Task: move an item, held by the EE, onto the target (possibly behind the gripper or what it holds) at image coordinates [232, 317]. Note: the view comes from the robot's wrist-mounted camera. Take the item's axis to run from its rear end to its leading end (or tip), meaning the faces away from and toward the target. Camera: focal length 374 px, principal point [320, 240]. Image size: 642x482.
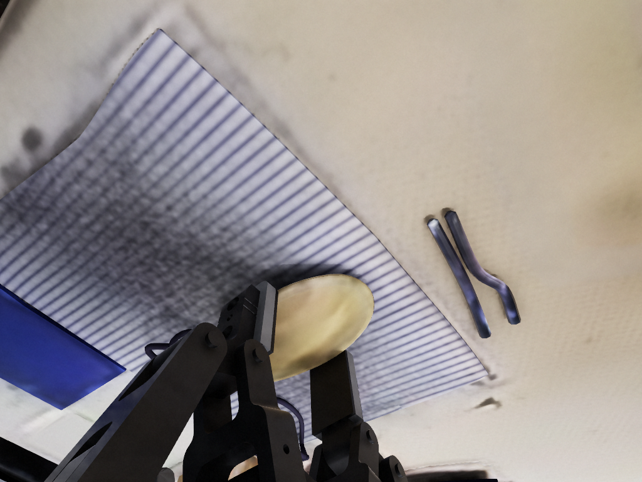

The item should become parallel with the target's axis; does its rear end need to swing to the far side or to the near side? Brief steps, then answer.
Leading end at [297, 326]
10 mm back along its center line: [299, 341]
If it were straight, that would be at [294, 343]
The difference has a component of 2.7 px to the near side
At about 1.51 px/mm, that's 2.7 / 1.51 = 1.8 mm
Its rear end leans asin(1.8 / 10) = 10° that way, so its leading end points to the far side
Final answer: Far side
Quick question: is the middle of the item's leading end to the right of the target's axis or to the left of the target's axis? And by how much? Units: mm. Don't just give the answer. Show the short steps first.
Leading end at [297, 326], target at [232, 317]
Gap along the axis ≈ 10.9 mm
Pushed straight on, it lands at [300, 310]
Its miss has a component of 63.8 px right
Scale that way ≈ 2.0 px/mm
Offset = 63.8 / 2.0 = 31.9 mm
Final answer: 31.9 mm right
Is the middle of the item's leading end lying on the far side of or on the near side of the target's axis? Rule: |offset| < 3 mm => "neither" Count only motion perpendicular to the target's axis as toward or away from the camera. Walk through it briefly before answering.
Leading end at [297, 326], target at [232, 317]
Gap along the axis ≈ 10.9 mm
Pushed straight on, it lands at [300, 310]
Its miss has a component of 25.0 px to the near side
Scale that way ≈ 1.39 px/mm
Offset = 25.0 / 1.39 = 18.0 mm
Final answer: Near side
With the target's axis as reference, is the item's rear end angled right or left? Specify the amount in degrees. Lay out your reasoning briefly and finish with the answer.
Leading end at [297, 326]
10 mm back along its center line: [299, 341]
If it were straight, that would be at [294, 343]
The difference has a component of 4.0 px right
At about 2.23 px/mm, that's 4.0 / 2.23 = 1.8 mm
Its rear end leans asin(1.8 / 10) = 10° that way, so its leading end points left
Final answer: 10° right
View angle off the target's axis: 49°
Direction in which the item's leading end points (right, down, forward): [-0.13, -0.46, 0.88]
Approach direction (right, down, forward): [0.09, -0.56, 0.82]
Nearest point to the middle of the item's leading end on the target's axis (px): [225, 333]
